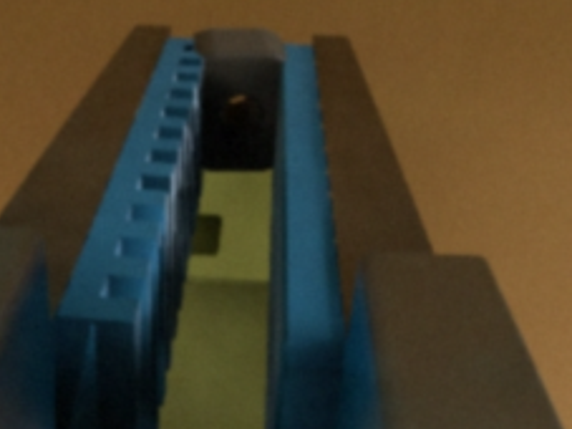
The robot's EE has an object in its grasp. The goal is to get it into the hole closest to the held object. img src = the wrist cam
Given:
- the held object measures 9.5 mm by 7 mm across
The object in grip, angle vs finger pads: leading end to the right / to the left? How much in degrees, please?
0°
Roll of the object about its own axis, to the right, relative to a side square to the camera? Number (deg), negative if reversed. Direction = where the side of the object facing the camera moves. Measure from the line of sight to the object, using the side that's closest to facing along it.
6
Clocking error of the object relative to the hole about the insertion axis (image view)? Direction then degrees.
CCW 8 deg
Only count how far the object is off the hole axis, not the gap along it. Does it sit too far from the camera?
No.
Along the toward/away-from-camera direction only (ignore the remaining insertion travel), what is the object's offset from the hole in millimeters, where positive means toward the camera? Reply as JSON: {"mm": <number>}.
{"mm": 6}
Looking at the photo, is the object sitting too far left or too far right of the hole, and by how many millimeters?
Too far right, 6 mm
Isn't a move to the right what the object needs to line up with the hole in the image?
No
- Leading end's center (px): [234, 156]
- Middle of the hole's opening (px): [174, 232]
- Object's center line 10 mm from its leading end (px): [238, 63]
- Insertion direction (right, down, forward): [-0.03, 0.88, 0.47]
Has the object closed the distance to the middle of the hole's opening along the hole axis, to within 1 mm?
No
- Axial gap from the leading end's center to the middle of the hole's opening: 14 mm
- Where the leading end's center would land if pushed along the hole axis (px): [230, 266]
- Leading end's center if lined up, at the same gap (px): [174, 125]
